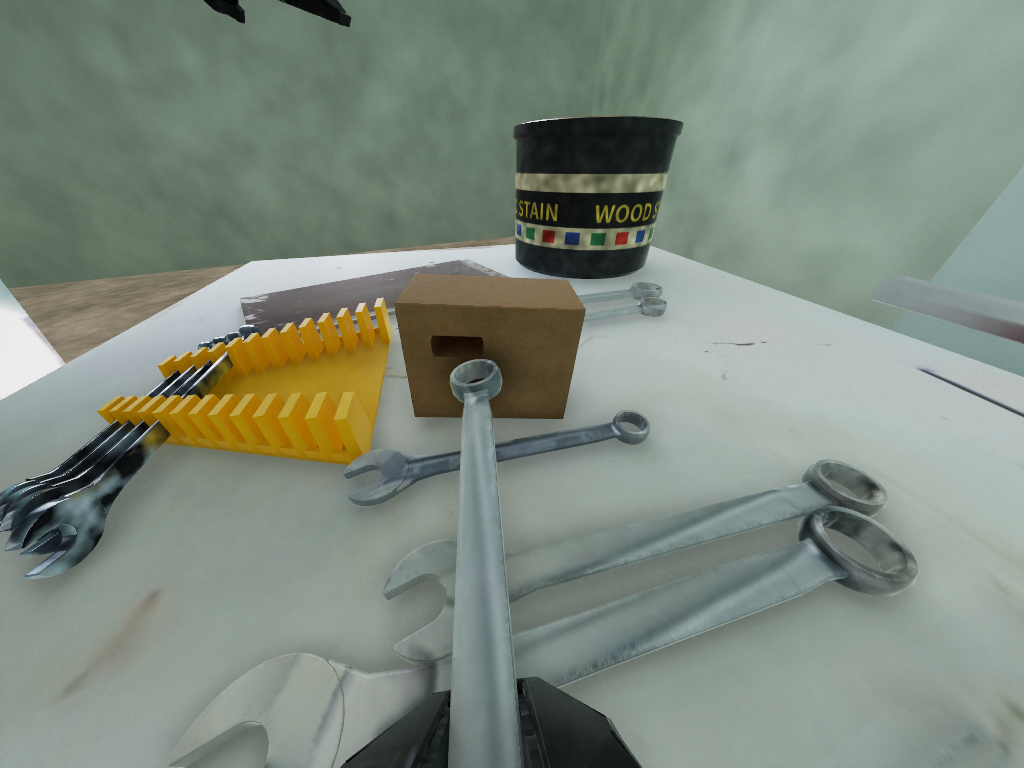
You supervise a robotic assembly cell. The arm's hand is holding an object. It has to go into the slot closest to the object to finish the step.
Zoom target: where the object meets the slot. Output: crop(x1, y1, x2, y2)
crop(390, 290, 610, 510)
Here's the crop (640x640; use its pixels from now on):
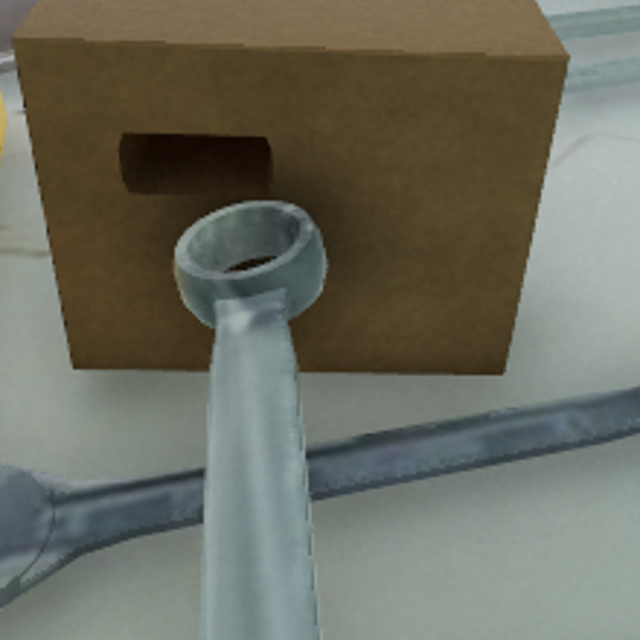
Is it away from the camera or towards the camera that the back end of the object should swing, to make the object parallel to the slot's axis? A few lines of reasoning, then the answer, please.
If it were straight, the object would be seen about 33° from end-on
It's seen about 31° from end-on
Its back end leans 33 - 31 = 2° towards the camera, so its leading end points away from the camera
So: Away
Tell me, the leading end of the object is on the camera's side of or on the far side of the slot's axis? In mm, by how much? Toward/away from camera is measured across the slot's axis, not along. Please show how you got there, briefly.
Leading end at [250, 225], slot at [196, 165]
Gap along the axis ≈ 3.0 mm
Pushed straight in, it lands at [251, 212]
Its miss has a component of 36.7 px away from the camera
Scale that way ≈ 6.63 px/mm
Offset = 36.7 / 6.63 = 5.5 mm
So: Far side, 5.5 mm
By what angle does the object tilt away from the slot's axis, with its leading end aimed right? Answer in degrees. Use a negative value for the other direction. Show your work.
Leading end at [250, 225]
50 mm back along its center line: [255, 541]
If it were straight, that would be at [213, 552]
The difference has a component of 38.7 px right
At about 12.13 px/mm, that's 38.7 / 12.13 = 3.2 mm
Its back end leans asin(3.2 / 50) = 4° that way, so its leading end points left
So: -4
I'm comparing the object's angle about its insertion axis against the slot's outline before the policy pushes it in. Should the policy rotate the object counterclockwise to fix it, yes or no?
No.
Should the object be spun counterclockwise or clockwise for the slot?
Clockwise
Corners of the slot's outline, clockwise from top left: [116, 132], [272, 136], [272, 197], [123, 193]
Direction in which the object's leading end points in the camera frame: [-0.11, -0.57, 0.82]
